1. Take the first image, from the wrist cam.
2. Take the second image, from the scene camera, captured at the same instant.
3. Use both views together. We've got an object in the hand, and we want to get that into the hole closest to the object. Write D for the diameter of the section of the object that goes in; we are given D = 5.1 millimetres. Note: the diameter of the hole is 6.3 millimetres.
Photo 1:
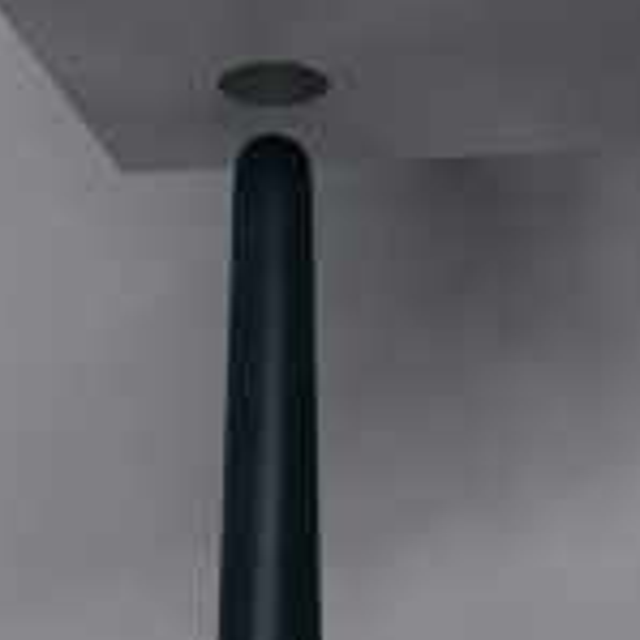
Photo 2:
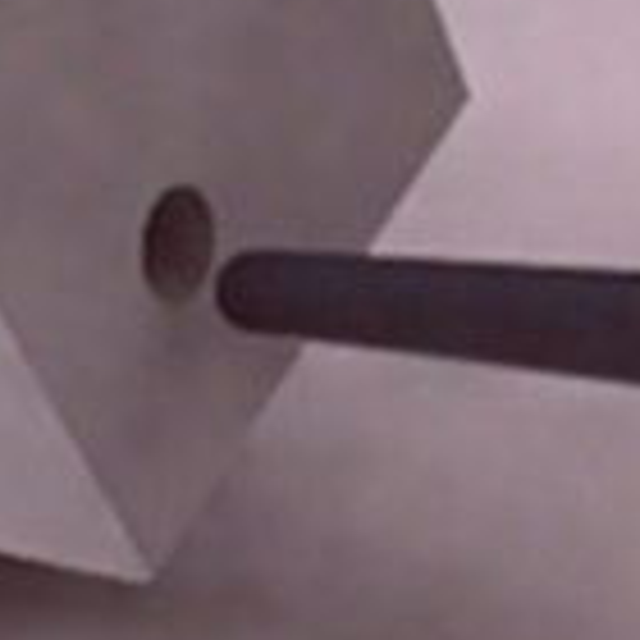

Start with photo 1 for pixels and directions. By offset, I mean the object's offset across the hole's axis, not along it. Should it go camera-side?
Yes.
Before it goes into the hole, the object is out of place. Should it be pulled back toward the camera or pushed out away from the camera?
Pulled back
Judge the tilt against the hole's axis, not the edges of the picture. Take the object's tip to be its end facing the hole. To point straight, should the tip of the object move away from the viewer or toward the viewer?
toward
